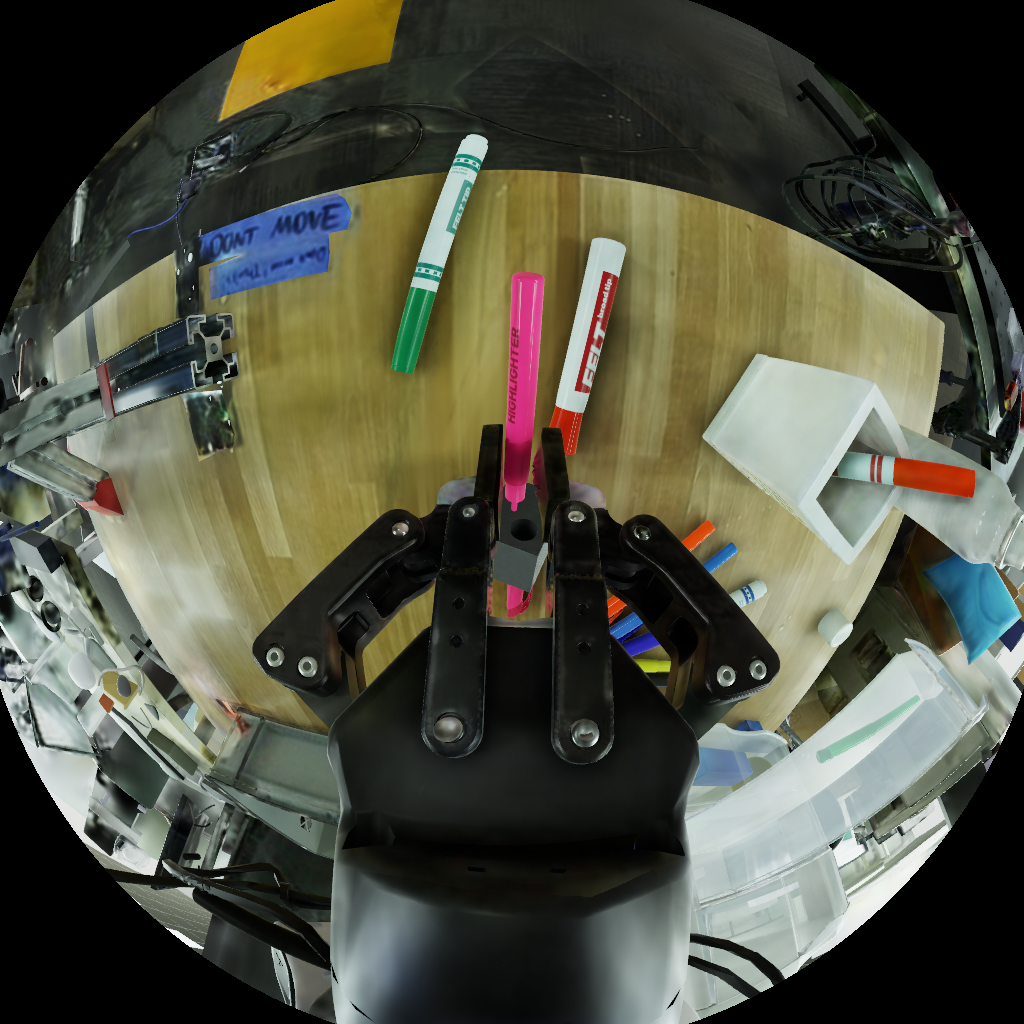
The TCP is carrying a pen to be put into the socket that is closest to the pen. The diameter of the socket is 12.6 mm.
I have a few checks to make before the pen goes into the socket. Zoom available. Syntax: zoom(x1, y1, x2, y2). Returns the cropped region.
zoom(420, 390, 570, 540)
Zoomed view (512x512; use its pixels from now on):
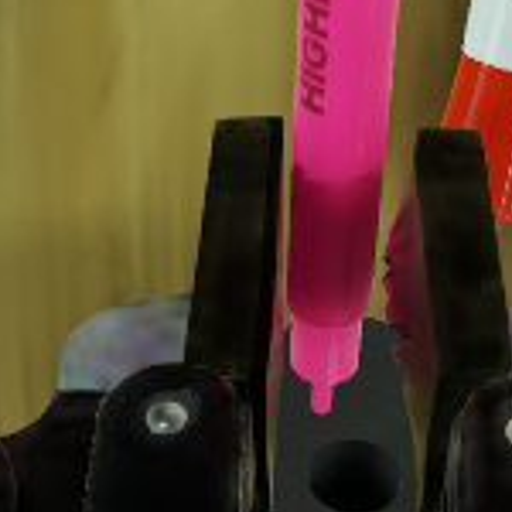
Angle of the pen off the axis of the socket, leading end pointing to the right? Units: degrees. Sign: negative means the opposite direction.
+1.4
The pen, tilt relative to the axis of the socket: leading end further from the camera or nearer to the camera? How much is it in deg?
0.4 degrees further
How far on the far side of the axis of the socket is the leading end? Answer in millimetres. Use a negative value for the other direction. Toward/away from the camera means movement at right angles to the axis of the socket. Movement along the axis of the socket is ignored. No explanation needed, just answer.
+2
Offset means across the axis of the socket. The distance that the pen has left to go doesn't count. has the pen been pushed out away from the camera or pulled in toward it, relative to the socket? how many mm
pushed out away from the camera, 2 mm
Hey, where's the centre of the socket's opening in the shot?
(354, 476)
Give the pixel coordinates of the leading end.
(321, 410)
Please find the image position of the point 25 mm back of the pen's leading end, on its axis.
(330, 266)
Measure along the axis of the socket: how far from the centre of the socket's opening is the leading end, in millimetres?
10 mm
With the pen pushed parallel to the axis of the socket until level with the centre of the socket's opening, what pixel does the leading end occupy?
(316, 462)
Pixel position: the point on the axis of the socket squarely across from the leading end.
(361, 425)
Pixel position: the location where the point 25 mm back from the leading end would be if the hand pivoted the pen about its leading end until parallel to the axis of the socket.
(335, 266)
